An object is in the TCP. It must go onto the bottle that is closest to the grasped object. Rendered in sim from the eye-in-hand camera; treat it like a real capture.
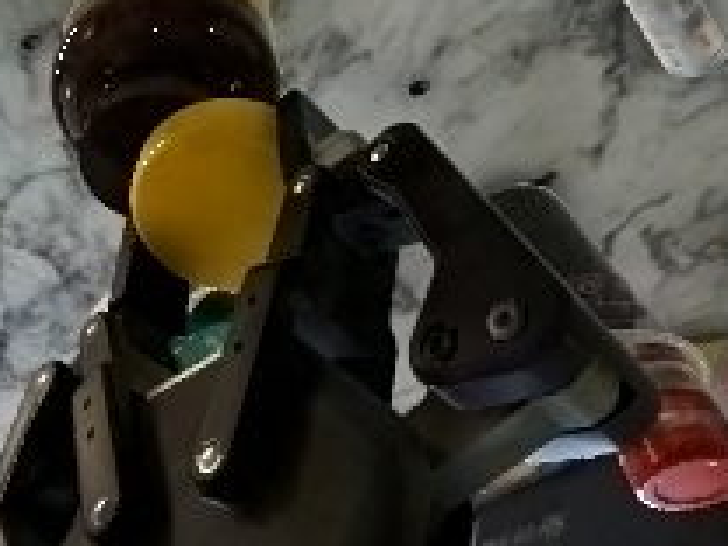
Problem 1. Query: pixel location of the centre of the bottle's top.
(160, 163)
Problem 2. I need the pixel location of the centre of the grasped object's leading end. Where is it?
(234, 186)
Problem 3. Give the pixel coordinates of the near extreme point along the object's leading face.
(240, 97)
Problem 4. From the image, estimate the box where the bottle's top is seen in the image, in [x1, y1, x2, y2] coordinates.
[77, 92, 241, 225]
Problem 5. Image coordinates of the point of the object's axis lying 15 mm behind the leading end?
(230, 217)
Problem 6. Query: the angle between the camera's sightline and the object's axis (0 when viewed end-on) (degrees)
34°
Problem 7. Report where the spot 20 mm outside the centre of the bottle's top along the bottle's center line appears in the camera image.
(156, 206)
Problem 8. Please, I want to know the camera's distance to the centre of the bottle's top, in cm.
20.9 cm
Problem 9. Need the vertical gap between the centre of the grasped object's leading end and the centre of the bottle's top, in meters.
0.0120 m
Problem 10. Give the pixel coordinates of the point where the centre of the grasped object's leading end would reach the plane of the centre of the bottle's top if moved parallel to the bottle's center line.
(233, 161)
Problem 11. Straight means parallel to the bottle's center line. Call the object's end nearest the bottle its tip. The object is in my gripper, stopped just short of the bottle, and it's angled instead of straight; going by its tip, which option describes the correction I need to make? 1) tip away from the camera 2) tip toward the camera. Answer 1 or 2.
2
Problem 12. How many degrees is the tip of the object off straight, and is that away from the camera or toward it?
5°, away from the camera
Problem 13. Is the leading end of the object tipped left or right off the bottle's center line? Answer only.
right
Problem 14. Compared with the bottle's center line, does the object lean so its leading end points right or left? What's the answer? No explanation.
right
